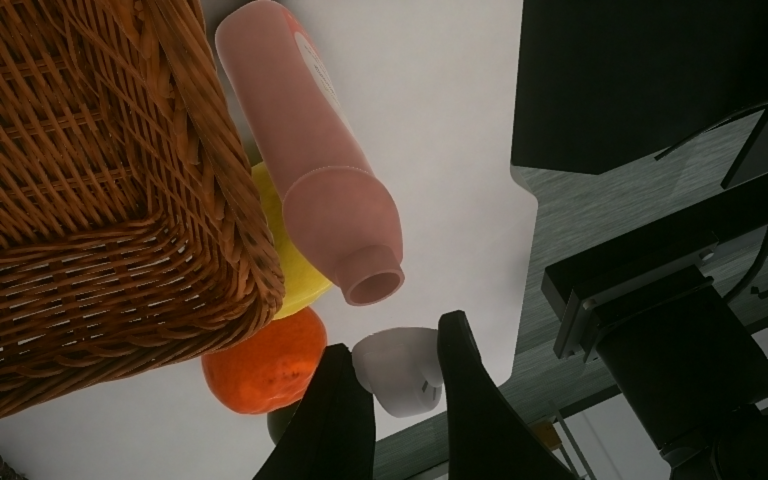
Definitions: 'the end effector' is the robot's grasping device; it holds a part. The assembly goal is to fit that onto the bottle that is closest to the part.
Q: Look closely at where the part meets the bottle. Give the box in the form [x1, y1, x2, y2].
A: [300, 240, 530, 470]
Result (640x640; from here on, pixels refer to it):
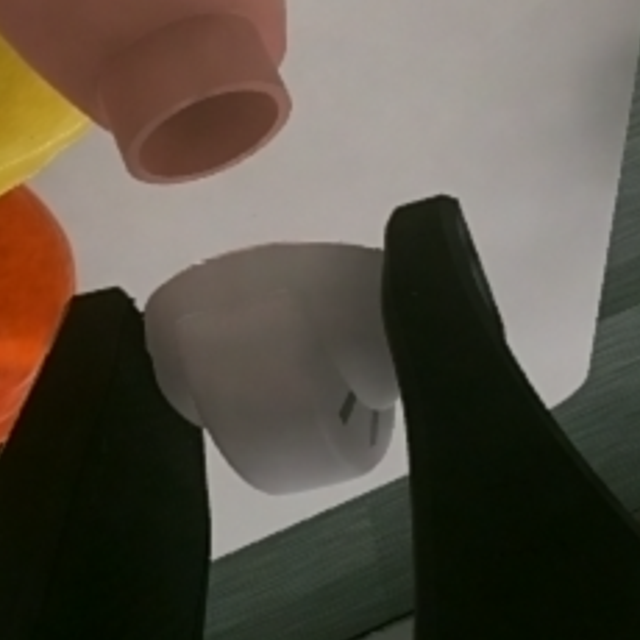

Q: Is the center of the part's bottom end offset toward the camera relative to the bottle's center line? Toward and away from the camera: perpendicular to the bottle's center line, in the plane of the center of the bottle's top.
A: no

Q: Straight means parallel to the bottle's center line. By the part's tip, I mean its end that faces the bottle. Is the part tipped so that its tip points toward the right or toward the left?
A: Its tip points toward the right.

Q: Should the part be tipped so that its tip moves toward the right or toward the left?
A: Its tip should move toward the left.
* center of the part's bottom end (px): x=282, y=293
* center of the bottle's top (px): x=209, y=134
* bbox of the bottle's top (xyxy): [126, 80, 291, 185]
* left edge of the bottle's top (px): x=127, y=171
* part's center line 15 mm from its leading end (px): x=300, y=438
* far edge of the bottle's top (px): x=225, y=170
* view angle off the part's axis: 68°
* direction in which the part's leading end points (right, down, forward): [-0.10, -0.85, 0.52]
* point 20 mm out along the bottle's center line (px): x=282, y=298
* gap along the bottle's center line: 18.9 mm
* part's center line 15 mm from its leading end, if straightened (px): x=341, y=427
